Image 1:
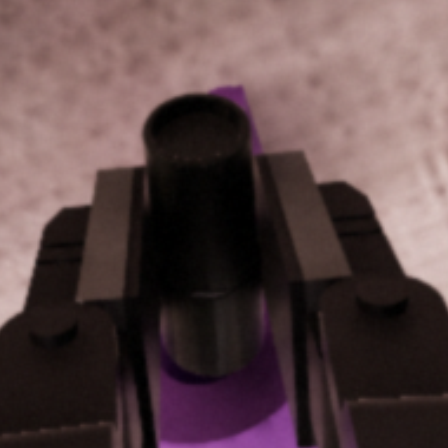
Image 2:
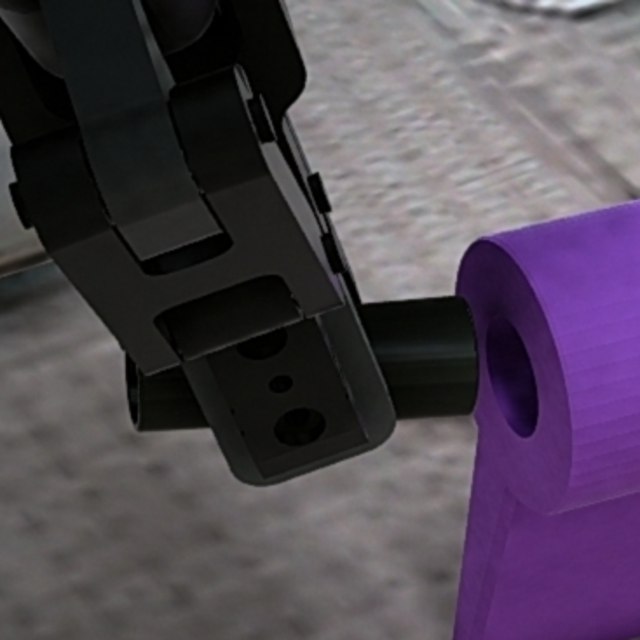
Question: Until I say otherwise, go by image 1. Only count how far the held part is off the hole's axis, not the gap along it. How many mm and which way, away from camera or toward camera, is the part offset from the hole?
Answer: 3.8 mm toward the camera.
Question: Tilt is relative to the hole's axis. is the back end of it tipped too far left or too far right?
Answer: right
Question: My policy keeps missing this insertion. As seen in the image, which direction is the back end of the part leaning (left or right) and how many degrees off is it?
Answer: Right, 11 degrees
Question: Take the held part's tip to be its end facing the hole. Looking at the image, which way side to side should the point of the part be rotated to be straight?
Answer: Right
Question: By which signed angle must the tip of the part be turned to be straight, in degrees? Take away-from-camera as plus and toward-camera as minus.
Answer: -5°
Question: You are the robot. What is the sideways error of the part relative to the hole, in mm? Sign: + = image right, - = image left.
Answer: +1.7 mm
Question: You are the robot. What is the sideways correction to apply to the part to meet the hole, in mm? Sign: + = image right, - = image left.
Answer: -1.7 mm
